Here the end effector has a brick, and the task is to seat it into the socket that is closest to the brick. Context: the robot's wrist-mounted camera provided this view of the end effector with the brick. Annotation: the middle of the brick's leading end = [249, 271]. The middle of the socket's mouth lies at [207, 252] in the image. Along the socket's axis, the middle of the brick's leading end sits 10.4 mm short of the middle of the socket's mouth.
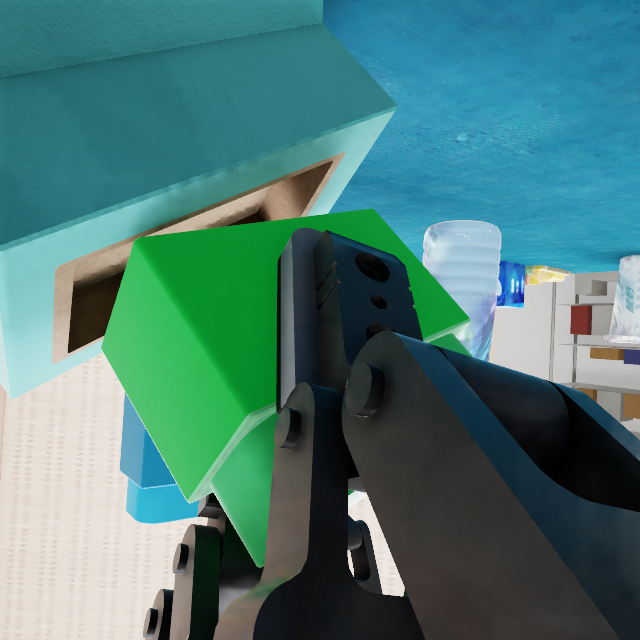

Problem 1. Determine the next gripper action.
Swing the brick's rear end 3° right and 12° away from the camera, pivoting on its leading end. Turn it 10° counterclockwise, as seen from its rear end. Shift the brick 5 mm left and 3 mm away from the camera. Then push it straight in.
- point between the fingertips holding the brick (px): [297, 337]
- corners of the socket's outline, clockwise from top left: [74, 265], [334, 159], [283, 244], [67, 354]
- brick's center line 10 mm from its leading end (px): [274, 305]
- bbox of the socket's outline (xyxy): [67, 159, 334, 354]
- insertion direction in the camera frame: [-0.63, -0.76, 0.14]
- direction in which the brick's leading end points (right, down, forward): [-0.57, -0.75, 0.33]
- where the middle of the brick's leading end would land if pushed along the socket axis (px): [220, 235]
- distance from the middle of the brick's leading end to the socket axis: 5 mm
